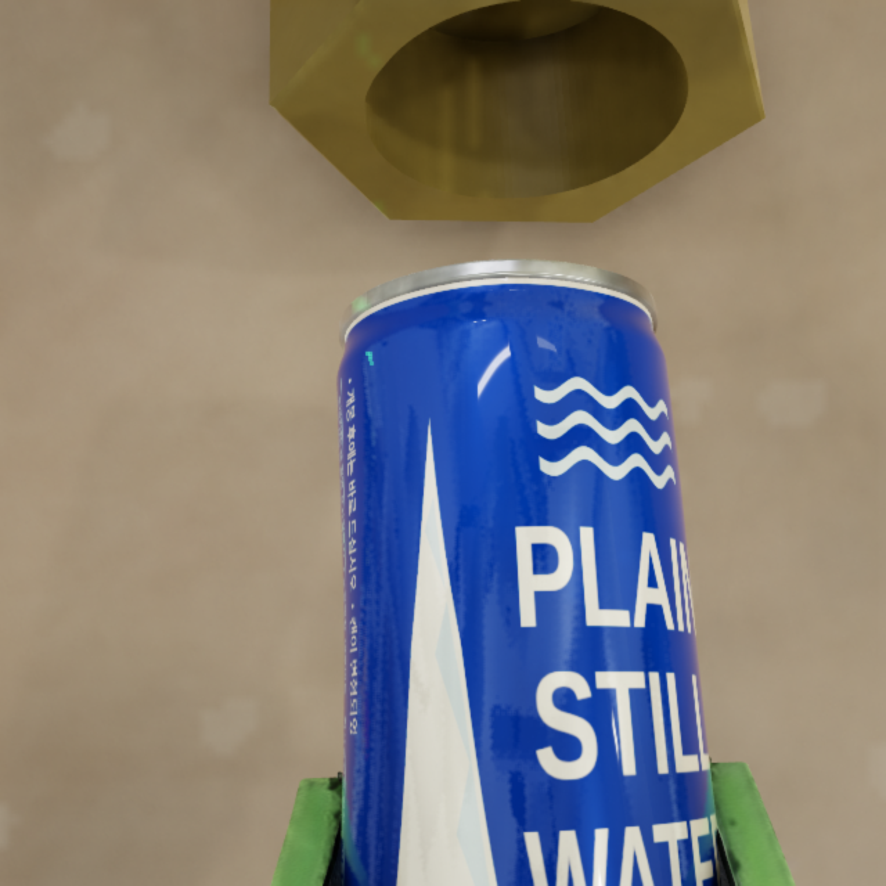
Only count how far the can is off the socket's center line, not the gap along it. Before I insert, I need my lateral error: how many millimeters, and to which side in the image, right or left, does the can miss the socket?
7.0 mm, left
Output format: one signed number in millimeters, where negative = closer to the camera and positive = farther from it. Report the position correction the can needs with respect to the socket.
-3.8
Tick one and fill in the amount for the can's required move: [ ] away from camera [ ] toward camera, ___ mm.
Toward camera, 3.8 mm
